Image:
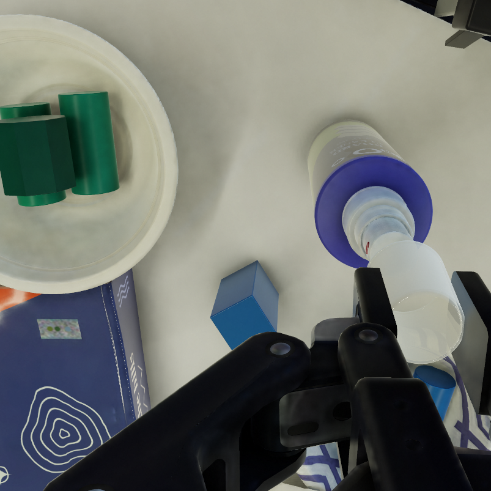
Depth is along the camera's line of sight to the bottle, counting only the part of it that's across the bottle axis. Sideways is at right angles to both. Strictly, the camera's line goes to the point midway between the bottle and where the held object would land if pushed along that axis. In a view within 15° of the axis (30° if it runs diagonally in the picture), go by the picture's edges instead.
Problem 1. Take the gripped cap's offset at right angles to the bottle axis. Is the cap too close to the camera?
Yes.
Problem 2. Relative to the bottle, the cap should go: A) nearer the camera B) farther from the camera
B
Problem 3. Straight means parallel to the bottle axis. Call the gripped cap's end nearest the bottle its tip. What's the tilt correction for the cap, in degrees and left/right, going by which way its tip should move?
2° left
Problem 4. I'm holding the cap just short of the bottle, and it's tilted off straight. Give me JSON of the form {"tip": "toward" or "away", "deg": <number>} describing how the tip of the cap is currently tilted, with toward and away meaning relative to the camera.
{"tip": "toward", "deg": 2}
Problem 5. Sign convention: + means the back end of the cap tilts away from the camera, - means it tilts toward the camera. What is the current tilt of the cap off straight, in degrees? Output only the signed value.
+2
